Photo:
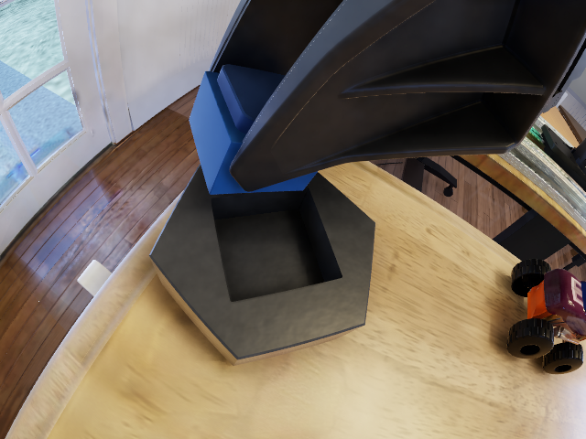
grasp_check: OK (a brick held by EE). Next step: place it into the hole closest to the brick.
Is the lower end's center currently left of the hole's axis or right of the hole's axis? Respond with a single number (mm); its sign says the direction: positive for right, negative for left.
-16
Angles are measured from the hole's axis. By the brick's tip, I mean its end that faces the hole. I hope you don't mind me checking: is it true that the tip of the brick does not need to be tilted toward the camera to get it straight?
Yes
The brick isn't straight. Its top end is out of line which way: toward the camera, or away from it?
away
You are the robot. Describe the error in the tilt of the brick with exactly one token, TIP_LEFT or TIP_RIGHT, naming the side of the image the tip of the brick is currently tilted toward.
TIP_LEFT
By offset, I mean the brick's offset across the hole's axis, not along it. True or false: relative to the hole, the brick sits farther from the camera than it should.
True
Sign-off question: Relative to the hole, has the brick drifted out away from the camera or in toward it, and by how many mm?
Out away from the camera, 20 mm
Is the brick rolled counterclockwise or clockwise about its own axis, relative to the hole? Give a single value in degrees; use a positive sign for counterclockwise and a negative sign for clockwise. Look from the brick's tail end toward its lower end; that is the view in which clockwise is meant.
+7
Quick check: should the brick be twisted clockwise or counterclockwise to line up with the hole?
clockwise
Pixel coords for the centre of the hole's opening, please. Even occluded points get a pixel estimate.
x=274, y=237
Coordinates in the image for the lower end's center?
x=244, y=153
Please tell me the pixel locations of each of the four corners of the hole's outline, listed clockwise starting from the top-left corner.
x=210, y=197, x=308, y=187, x=343, y=278, x=230, y=301
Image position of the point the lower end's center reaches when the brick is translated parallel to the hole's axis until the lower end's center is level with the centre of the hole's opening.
x=240, y=180
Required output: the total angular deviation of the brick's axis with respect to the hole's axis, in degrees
14°
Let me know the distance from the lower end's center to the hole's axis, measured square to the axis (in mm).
25 mm
